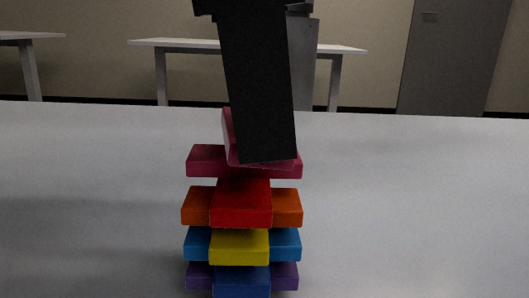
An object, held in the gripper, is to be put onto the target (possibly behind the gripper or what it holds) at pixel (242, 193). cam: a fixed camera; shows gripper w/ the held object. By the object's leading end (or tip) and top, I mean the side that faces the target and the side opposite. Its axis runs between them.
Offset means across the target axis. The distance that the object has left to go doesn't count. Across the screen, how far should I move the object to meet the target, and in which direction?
3 mm to the left

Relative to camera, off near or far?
Far

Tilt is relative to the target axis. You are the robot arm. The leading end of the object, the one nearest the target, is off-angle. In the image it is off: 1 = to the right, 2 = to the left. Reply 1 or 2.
2

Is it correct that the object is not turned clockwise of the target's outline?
Yes
